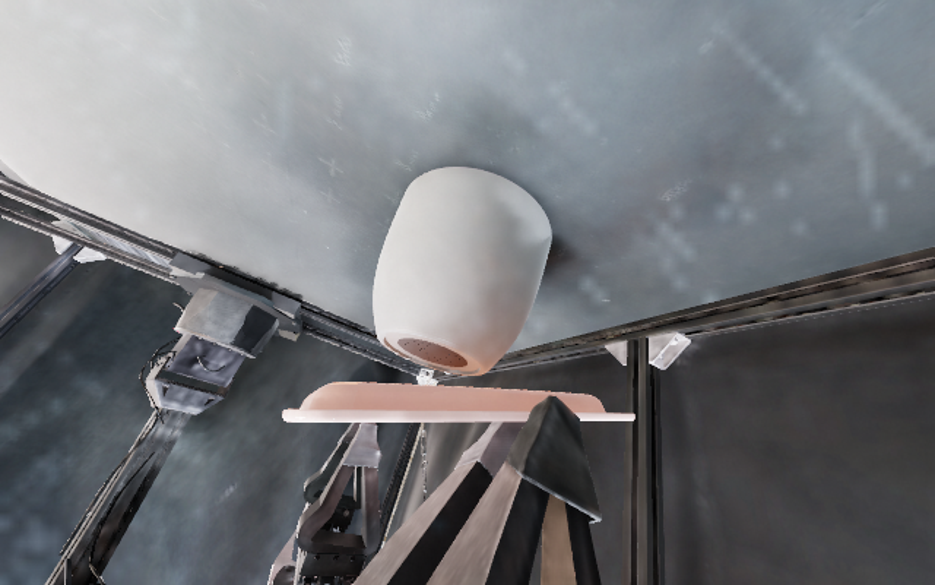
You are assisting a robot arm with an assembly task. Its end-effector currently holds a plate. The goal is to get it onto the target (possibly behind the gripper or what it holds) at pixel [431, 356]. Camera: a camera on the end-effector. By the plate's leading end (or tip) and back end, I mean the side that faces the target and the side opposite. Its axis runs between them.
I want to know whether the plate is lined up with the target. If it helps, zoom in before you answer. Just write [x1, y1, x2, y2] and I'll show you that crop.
[260, 105, 740, 585]
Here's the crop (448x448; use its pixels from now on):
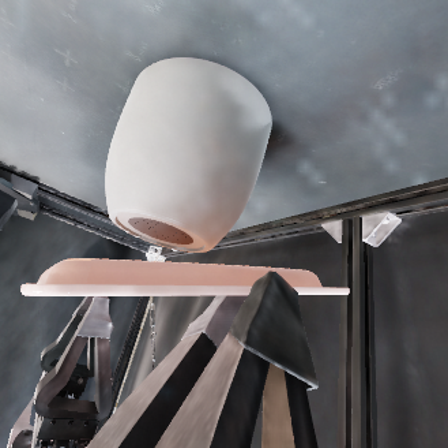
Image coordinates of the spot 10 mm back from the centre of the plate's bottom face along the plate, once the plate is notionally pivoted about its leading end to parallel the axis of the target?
(143, 286)
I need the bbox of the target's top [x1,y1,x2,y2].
[108, 210, 211, 253]
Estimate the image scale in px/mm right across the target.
1.4
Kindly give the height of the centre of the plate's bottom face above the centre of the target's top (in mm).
24.4
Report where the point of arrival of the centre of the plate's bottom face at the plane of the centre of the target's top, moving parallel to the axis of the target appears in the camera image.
(159, 239)
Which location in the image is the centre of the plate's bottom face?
(148, 272)
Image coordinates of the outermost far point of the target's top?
(156, 245)
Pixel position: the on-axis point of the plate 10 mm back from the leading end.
(147, 287)
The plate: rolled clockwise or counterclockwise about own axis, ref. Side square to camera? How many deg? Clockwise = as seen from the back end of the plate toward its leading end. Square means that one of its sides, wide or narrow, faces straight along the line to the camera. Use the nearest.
20° clockwise
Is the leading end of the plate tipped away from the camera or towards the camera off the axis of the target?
towards
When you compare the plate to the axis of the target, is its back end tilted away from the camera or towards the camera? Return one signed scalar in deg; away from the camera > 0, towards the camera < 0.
4
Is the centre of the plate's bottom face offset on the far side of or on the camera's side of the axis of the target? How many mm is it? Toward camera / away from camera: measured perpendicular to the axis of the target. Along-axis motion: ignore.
Unclear from this view: probably between 8.0 mm to the far side and 25.0 mm to the far side. A closer look or another angle would help.
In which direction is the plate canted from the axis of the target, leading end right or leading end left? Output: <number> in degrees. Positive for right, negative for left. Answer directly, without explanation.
-16
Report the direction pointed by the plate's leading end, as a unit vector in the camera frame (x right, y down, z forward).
[0.01, -0.93, 0.37]
